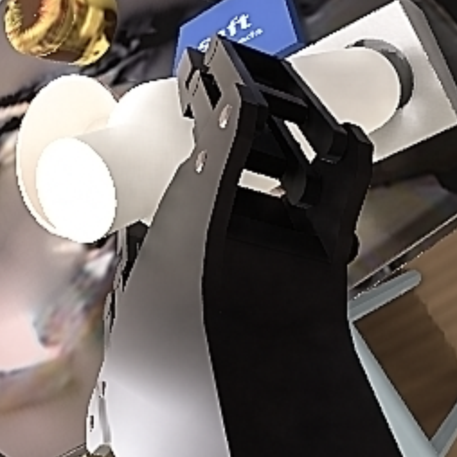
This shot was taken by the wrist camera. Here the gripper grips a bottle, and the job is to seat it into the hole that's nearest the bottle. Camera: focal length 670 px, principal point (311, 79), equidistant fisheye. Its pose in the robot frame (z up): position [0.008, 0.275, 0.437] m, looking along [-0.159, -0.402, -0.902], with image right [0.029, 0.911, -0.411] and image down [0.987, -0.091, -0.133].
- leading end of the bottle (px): (359, 89)

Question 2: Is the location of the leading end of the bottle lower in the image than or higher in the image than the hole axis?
lower

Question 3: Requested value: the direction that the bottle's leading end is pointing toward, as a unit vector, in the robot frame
[-0.23, -0.02, -0.97]
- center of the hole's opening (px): (371, 81)
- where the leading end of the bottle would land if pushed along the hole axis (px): (363, 86)

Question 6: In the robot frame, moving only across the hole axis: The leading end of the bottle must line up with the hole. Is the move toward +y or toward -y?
+y
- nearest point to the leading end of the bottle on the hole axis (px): (367, 84)
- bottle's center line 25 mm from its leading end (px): (342, 95)
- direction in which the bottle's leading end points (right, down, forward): [0.37, -0.10, 0.92]
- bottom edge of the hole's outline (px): (370, 123)

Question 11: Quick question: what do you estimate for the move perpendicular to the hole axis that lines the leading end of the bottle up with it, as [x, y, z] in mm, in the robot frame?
[-2.2, 4.6, 0.2]
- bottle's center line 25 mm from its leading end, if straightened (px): (347, 99)

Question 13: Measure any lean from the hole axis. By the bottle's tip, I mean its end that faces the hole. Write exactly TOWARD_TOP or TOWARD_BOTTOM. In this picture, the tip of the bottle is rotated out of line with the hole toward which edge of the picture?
TOWARD_BOTTOM
